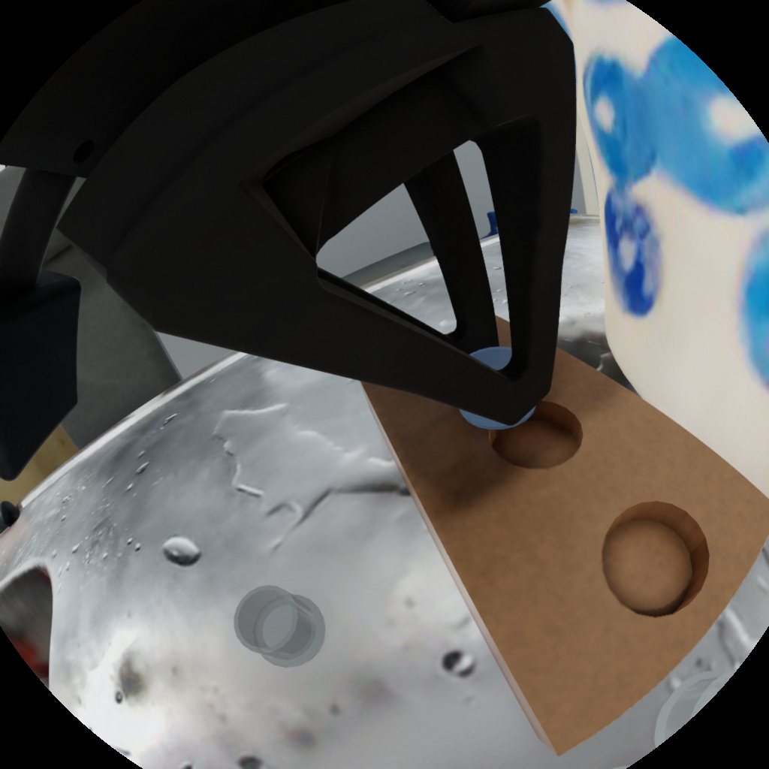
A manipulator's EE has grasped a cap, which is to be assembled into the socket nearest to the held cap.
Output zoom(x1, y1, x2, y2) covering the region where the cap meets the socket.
zoom(360, 300, 610, 550)
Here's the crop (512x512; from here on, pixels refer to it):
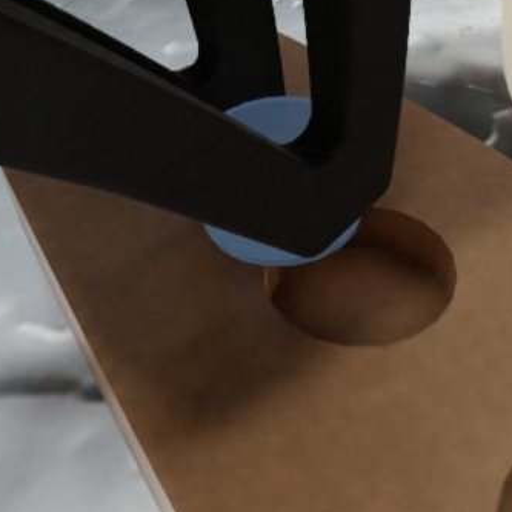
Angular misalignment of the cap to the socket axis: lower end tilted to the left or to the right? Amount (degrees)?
right, 0.7°
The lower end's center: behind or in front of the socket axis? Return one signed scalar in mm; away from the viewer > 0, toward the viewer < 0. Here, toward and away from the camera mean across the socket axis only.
10.7
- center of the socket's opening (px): (360, 268)
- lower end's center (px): (283, 212)
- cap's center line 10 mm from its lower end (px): (277, 151)
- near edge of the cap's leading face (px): (280, 269)
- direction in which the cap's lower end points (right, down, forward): [0.28, 0.82, 0.51]
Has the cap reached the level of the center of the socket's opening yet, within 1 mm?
yes
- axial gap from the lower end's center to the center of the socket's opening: 0.9 mm
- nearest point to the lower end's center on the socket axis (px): (361, 264)
